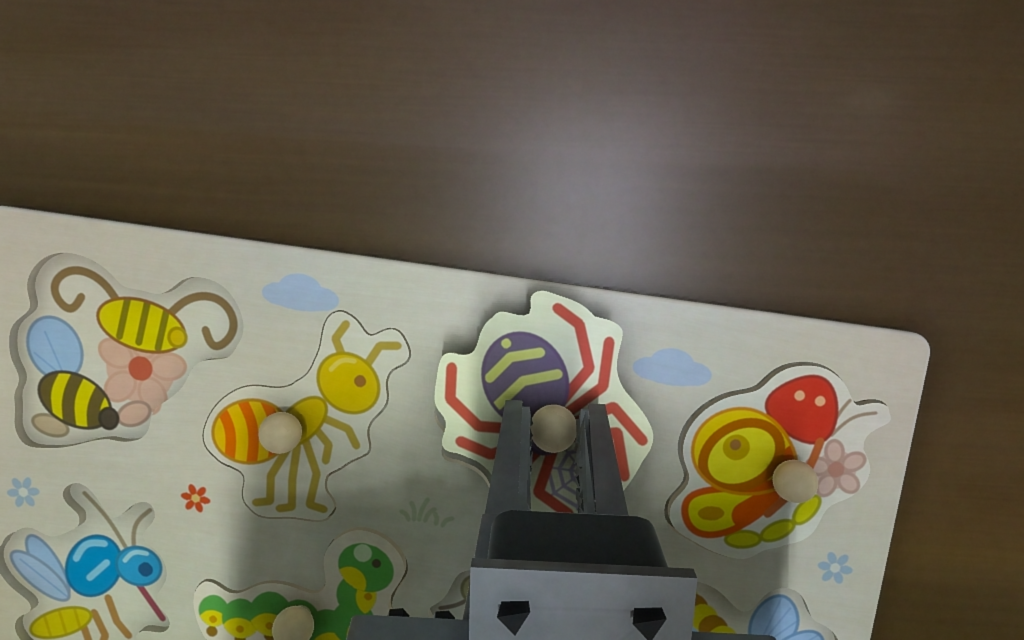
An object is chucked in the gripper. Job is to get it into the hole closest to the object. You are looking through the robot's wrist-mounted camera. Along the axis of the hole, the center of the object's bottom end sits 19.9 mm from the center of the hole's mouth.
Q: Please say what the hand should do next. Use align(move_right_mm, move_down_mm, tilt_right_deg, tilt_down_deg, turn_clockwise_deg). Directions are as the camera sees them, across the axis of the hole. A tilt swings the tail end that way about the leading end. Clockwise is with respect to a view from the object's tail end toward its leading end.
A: align(-3.1, 10.5, -1, 7, 0)
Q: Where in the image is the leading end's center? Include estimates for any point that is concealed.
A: [546, 408]
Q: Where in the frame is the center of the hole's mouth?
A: [535, 425]
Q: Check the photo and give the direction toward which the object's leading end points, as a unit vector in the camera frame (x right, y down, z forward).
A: [0.01, 0.01, 1.00]
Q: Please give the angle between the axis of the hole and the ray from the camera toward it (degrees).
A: 16
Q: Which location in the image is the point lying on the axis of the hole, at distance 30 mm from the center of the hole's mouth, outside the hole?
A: [534, 456]
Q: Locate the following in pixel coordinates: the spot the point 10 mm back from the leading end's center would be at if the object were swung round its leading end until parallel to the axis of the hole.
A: [546, 417]
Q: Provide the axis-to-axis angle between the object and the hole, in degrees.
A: 7
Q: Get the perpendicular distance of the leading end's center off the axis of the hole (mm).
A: 11
